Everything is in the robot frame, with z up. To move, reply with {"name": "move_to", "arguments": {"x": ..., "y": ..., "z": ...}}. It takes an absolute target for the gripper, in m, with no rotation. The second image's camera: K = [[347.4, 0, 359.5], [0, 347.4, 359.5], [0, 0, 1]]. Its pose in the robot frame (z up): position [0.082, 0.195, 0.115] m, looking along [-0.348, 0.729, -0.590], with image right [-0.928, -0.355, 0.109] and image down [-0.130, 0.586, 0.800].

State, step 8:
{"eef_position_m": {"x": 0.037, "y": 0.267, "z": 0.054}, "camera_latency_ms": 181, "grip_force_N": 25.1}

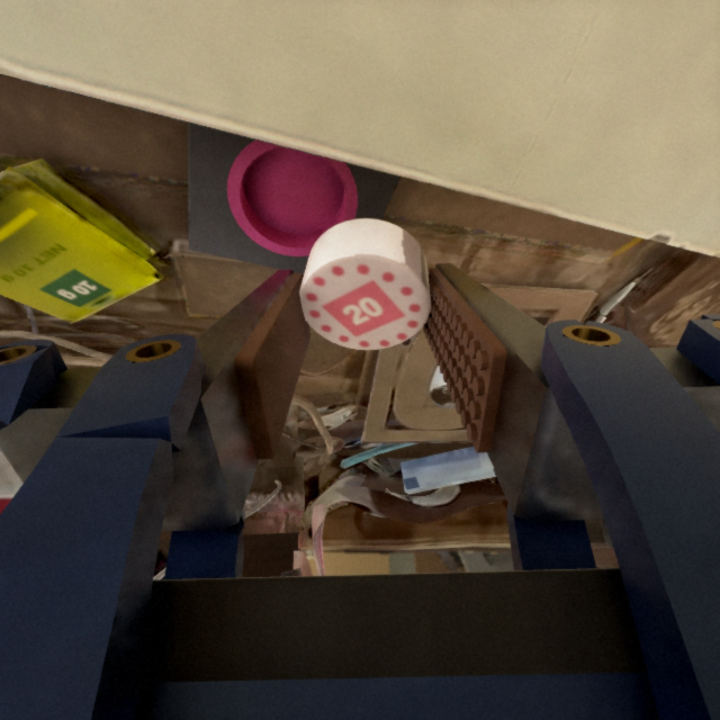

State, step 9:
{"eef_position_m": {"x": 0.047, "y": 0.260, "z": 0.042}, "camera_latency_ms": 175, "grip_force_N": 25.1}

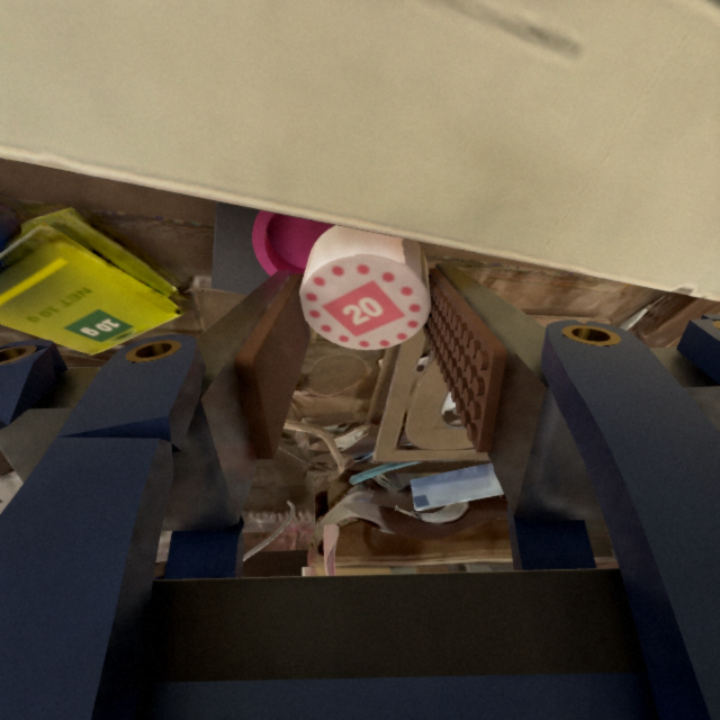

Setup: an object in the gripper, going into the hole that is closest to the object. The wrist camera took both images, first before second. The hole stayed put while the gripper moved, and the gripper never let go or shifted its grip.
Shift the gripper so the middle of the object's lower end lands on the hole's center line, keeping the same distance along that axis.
{"name": "move_to", "arguments": {"x": 0.058, "y": 0.272, "z": 0.042}}
